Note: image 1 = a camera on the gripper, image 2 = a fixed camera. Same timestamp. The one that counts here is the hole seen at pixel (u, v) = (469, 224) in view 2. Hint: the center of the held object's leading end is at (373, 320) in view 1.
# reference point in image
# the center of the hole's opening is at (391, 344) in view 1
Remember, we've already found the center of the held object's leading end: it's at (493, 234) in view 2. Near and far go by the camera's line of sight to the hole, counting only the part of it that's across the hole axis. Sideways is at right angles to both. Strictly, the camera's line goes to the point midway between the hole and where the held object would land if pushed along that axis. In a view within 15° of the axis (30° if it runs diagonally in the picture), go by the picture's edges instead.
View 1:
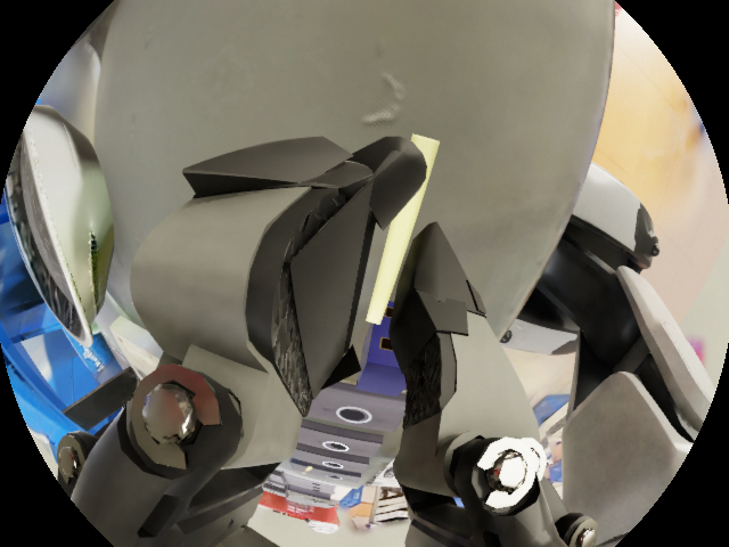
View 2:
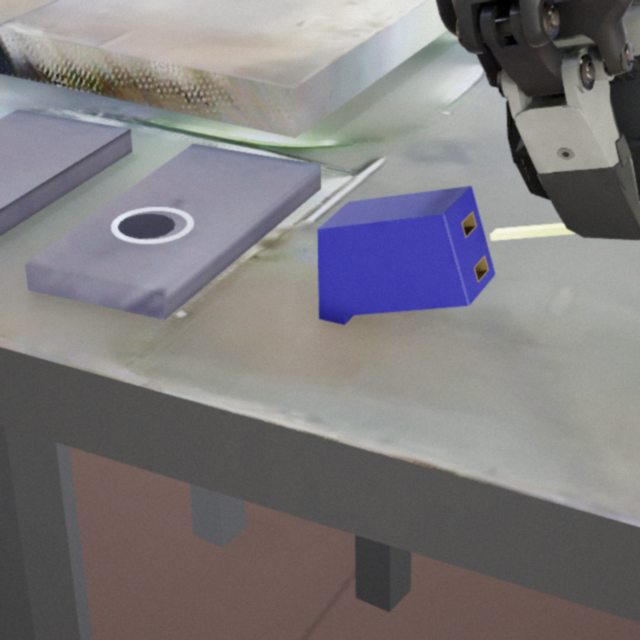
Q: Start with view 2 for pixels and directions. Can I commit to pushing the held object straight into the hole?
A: Not yet. Twist the held object 5° anticlockwise, as seen from its tail end. Move the held object 3.6 mm toward the top of the picture and 10.3 mm toward the viewer. Then guide it straight in.
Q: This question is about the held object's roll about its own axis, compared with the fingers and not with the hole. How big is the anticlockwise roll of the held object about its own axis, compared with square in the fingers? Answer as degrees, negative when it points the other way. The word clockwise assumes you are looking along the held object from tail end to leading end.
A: -6
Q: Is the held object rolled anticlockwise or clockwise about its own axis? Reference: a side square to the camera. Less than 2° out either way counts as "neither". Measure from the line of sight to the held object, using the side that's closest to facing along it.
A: anticlockwise
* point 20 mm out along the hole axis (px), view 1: (406, 318)
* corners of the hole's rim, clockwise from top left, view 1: (382, 337), (402, 341), (401, 351), (380, 347)
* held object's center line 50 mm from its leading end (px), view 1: (407, 206)
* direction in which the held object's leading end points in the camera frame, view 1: [-0.13, 0.65, 0.75]
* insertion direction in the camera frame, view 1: [-0.13, 0.63, 0.76]
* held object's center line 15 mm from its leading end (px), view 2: (543, 230)
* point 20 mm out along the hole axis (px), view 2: (535, 216)
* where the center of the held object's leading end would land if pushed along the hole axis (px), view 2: (486, 235)
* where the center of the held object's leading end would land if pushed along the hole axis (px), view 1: (372, 323)
